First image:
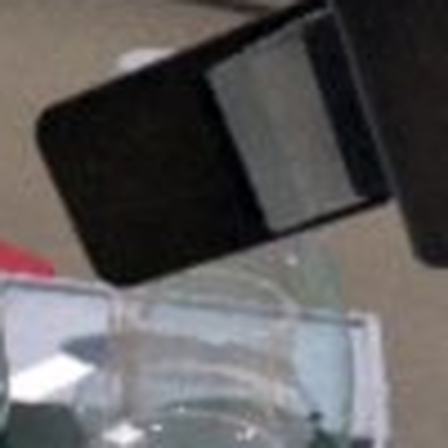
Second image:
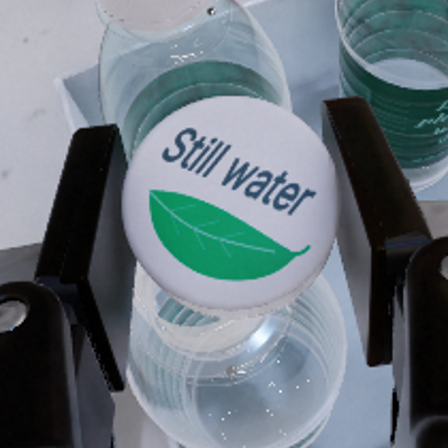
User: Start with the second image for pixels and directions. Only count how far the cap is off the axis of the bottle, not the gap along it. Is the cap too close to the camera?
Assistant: No.
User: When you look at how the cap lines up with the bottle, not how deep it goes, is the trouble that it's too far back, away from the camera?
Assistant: Yes
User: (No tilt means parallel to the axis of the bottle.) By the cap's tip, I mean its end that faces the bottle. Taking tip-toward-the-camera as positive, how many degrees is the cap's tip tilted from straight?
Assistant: -11 degrees
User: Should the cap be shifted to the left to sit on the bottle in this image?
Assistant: Yes
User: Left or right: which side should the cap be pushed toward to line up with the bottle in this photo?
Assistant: left
